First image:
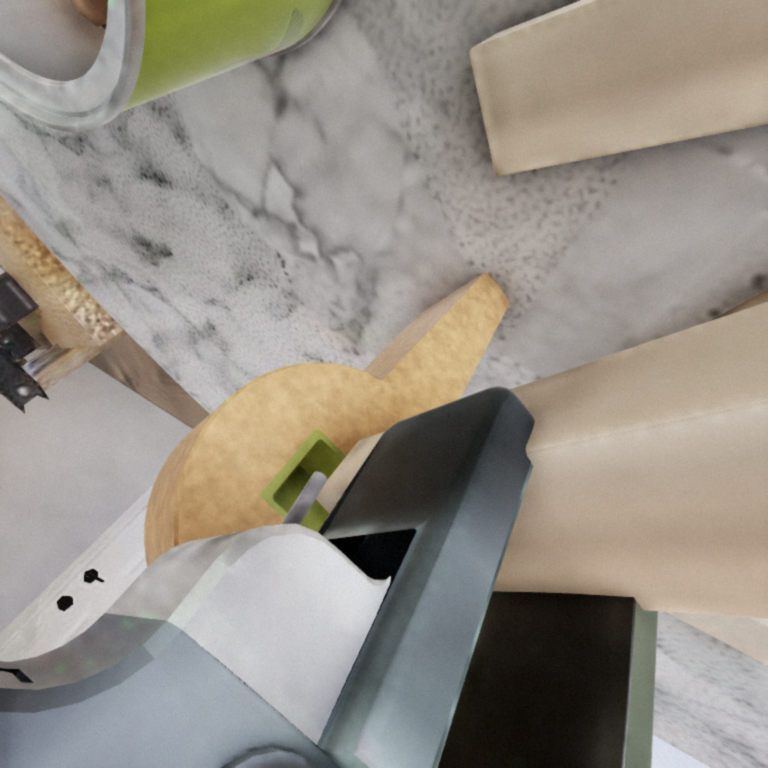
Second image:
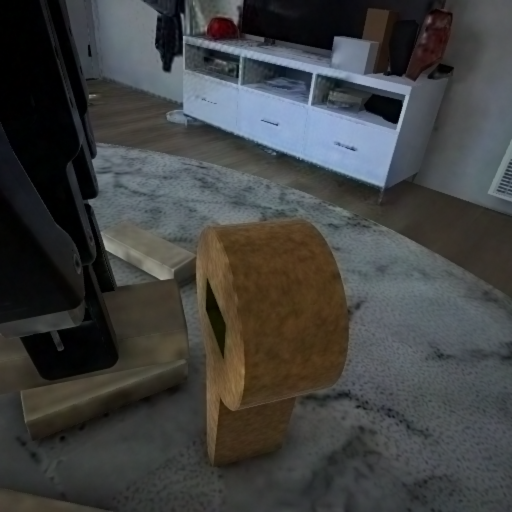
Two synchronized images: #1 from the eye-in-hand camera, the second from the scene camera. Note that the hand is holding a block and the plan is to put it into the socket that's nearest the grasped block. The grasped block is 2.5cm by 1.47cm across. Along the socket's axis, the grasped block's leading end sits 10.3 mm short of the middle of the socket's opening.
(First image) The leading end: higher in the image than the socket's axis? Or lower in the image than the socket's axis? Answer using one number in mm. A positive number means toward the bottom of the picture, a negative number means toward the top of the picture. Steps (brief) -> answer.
Leading end at (379, 515), socket at (342, 510)
Gap along the axis ≈ 10.3 mm
Pushed straight in, it lands at (352, 518)
Its miss has a component of 9.6 px toward the bottom of the picture
Scale that way ≈ 5.2 px/mm
Offset = 9.6 / 5.2 = 1.8 mm
=> +1.8
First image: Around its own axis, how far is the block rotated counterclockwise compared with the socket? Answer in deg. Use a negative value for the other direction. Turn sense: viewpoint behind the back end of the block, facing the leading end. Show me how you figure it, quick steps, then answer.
Across its leading end, its midline runs from (336, 466) to (420, 561)
Matched to the socket, that would run from (334, 468) to (422, 559)
So it's rolled about 3° clockwise
=> -3
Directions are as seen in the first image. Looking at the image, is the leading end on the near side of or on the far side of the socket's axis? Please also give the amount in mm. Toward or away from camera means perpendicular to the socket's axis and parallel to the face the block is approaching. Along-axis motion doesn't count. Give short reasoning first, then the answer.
The first image: leading end at (379, 515), socket at (342, 510)
The second image: leading end at (183, 316), socket at (214, 316)
Let g be the gap along the axis, d the offset away from the first image's camera, and s the offset downward in the first image
s ≈ 1.8 mm
In the first image it looks 6.6 mm out along the axis: 0.48 g + 0.88 d - 0.02 s = 6.6
In the second image it looks 10.5 mm out along the axis: 0.98 g + 0.2 d + 0.01 s = 10.5
Solving: g = 10.3 mm, d = 1.9 mm
=> 1.9 mm to the far side
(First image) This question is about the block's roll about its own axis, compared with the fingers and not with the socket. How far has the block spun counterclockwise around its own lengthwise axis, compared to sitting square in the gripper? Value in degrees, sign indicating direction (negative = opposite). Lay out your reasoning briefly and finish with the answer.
Across its leading end, its midline runs from (336, 466) to (420, 561)
Square in the fingers, that would run from (334, 468) to (422, 559)
So it's rolled about 2° clockwise
=> -2
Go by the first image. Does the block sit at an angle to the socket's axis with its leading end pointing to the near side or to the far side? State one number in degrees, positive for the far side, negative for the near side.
-5
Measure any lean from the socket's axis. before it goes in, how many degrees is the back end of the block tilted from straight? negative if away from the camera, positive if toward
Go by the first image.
-5°
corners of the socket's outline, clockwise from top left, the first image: (320, 437), (404, 520), (365, 585), (270, 497)
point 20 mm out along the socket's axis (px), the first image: (400, 502)
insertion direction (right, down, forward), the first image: [-0.55, 0.28, 0.79]
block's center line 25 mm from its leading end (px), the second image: (106, 329)
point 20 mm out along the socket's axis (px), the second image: (155, 326)
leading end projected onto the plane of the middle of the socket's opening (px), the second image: (212, 311)
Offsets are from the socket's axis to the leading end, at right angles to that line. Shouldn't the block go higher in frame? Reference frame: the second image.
No
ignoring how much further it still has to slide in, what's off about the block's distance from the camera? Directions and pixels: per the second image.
it's too far
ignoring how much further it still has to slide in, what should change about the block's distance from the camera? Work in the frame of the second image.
make it closer
